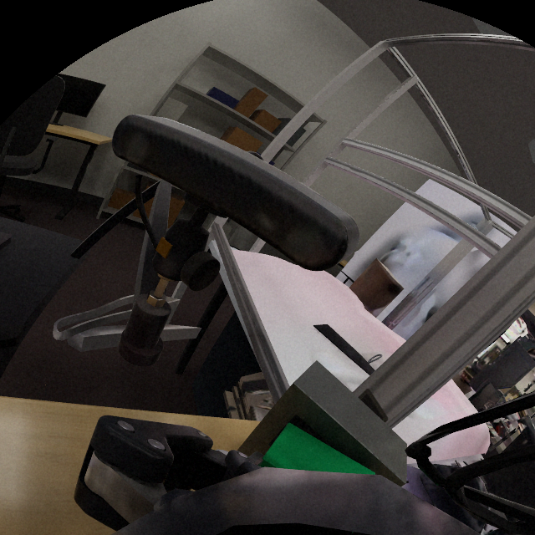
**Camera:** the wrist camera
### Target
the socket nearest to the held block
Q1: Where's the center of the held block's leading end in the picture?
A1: [322, 463]

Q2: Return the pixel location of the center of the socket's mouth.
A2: [318, 462]

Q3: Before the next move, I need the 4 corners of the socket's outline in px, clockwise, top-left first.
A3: [296, 414], [371, 479], [338, 503], [267, 444]

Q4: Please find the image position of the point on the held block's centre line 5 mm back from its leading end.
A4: [319, 468]

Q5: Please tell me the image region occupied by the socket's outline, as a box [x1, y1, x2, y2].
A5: [267, 414, 371, 503]

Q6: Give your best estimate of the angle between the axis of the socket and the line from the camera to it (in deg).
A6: 38 deg

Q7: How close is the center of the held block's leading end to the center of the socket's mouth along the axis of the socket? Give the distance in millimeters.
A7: 2.5 mm

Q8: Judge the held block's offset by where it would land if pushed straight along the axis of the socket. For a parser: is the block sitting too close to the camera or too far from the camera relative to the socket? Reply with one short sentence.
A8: It is too close to the camera.

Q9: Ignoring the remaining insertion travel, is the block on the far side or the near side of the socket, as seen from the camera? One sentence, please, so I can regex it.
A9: It is on the near side.

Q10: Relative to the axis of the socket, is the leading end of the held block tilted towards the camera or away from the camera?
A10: Towards

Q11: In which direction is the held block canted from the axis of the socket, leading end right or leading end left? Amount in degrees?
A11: 0 deg

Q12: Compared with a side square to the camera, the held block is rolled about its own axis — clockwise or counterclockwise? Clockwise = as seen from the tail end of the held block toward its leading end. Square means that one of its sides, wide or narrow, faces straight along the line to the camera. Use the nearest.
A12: Clockwise

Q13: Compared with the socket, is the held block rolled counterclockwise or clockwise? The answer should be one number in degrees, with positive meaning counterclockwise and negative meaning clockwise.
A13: 12

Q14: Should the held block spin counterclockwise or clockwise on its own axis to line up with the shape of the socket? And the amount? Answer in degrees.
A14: Clockwise, 12 deg
